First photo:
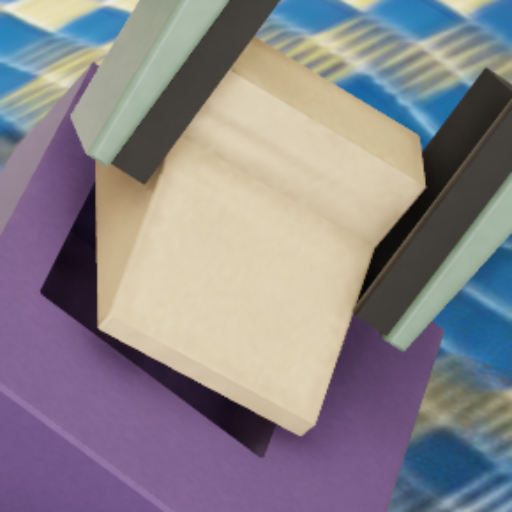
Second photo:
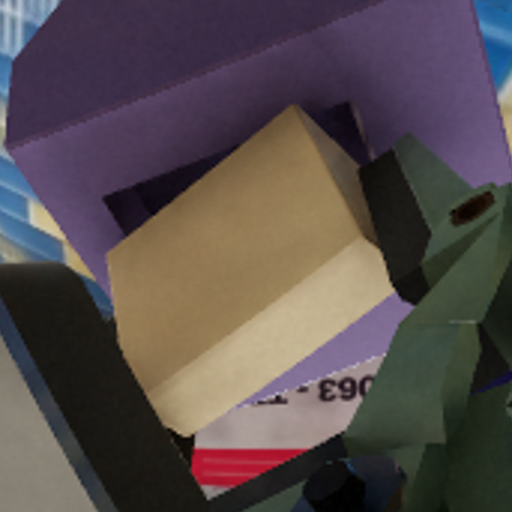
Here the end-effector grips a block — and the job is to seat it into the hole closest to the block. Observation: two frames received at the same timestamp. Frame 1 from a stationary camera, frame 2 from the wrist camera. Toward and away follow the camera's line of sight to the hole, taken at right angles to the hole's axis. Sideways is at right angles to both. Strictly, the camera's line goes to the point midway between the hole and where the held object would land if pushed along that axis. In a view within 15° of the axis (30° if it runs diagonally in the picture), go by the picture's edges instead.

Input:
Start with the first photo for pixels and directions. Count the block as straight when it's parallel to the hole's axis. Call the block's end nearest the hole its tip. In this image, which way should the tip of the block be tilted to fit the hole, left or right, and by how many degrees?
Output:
Right, 3 degrees

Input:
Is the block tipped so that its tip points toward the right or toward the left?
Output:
Its tip points toward the left.

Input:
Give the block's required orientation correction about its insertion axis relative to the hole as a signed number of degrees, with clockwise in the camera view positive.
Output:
19°

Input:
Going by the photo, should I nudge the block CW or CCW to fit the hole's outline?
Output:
Nudge it 19° CW.

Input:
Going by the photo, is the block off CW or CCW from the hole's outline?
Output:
It's off 19° CCW.

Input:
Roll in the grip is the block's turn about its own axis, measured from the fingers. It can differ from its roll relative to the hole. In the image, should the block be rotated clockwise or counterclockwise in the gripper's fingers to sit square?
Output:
clockwise

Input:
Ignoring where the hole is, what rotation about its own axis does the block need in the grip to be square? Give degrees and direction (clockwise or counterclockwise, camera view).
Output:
7° clockwise

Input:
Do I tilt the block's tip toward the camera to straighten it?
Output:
No.

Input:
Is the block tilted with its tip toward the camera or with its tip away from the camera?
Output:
It's tilted 3° with its tip toward the camera.
